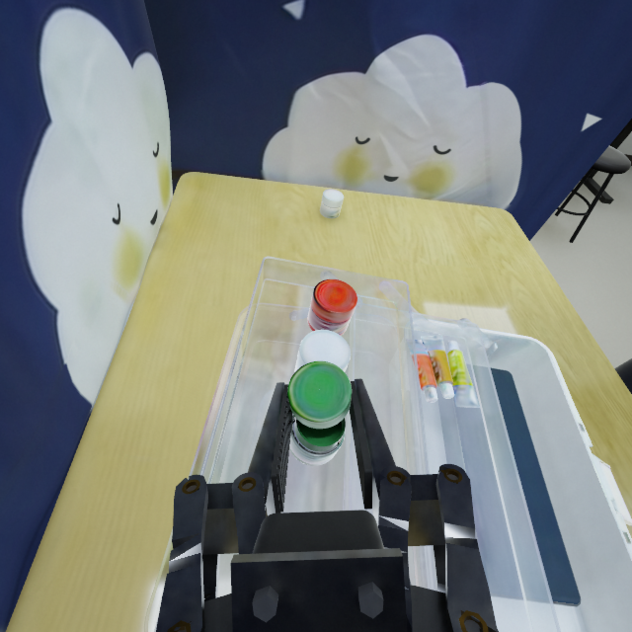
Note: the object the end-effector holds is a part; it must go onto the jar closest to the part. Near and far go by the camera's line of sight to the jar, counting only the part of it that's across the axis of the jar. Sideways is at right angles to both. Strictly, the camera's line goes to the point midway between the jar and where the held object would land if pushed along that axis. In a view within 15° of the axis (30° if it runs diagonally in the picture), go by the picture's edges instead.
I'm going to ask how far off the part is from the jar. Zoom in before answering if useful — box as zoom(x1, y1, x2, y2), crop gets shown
zoom(240, 340, 370, 470)
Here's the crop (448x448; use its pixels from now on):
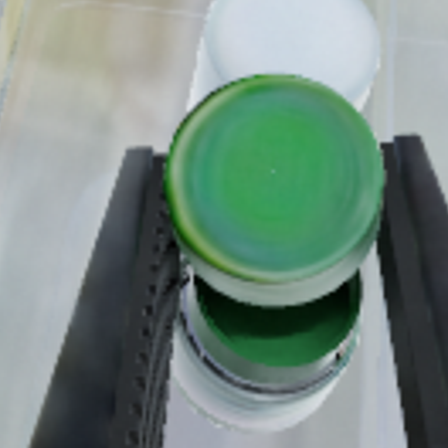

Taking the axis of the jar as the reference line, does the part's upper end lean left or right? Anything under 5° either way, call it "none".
Left

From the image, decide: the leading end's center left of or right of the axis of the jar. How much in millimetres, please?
5.4 mm left

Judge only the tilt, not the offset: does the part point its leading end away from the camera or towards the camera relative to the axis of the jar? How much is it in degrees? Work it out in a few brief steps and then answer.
Leading end at (275, 198)
10 mm back along its center line: (273, 175)
If it were straight, that would be at (286, 170)
The difference has a component of 9.1 px towards the camera
At about 5.96 px/mm, that's 9.1 / 5.96 = 1.5 mm
Its upper end leans asin(1.5 / 10) = 9° that way, so its leading end points away from the camera
Answer: 9° away

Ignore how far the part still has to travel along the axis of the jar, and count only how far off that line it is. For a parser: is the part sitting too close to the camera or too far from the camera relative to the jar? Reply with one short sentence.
It is too far from the camera.

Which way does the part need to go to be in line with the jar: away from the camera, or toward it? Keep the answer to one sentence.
It needs to go toward the camera.
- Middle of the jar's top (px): (278, 280)
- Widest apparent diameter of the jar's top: 174 px
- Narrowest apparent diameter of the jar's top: 162 px
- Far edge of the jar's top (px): (308, 207)
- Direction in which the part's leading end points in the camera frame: [0.05, 0.55, 0.83]
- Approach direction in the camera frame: [-0.16, 0.61, 0.77]
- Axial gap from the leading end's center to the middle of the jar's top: 13.7 mm
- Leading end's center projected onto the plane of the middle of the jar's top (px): (262, 233)
